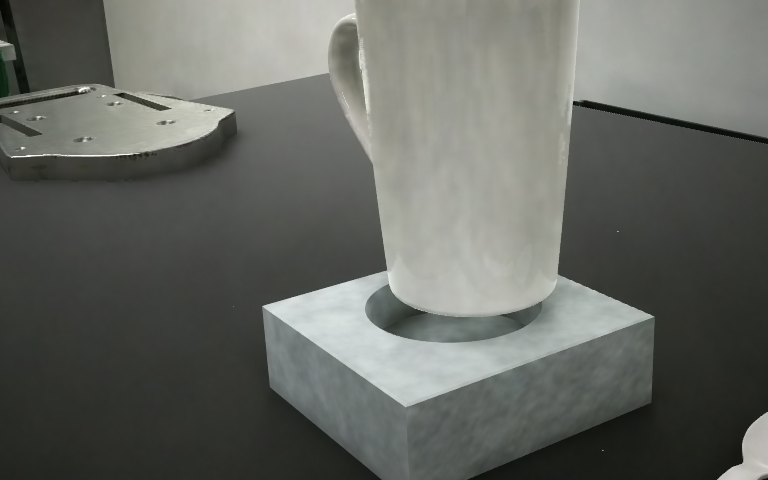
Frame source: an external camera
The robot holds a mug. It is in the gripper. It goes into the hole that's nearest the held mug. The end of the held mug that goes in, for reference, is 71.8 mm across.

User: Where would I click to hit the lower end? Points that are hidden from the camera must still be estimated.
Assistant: (472, 283)
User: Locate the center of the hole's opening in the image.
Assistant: (452, 304)
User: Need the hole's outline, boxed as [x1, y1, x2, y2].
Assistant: [365, 271, 542, 342]
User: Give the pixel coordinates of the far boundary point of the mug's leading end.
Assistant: (471, 252)
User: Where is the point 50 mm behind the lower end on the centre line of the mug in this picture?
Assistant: (469, 167)
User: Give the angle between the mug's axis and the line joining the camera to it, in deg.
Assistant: 67°
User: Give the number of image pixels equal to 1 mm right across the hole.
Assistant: 2.4
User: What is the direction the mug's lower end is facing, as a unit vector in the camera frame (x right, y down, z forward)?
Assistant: [0.05, 0.93, 0.36]
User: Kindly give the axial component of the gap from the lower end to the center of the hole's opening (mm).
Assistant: 8.5 mm
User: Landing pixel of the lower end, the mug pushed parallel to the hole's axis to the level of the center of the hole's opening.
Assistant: (472, 301)
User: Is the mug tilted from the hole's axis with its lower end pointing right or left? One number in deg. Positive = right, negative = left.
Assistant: 0
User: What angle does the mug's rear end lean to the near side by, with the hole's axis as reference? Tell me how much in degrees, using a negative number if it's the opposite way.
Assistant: 1
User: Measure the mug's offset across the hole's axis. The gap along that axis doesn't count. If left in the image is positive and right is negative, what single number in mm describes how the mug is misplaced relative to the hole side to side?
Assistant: -8.3 mm
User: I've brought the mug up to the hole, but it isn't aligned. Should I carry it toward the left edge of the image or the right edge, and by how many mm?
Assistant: The left edge, 8.3 mm
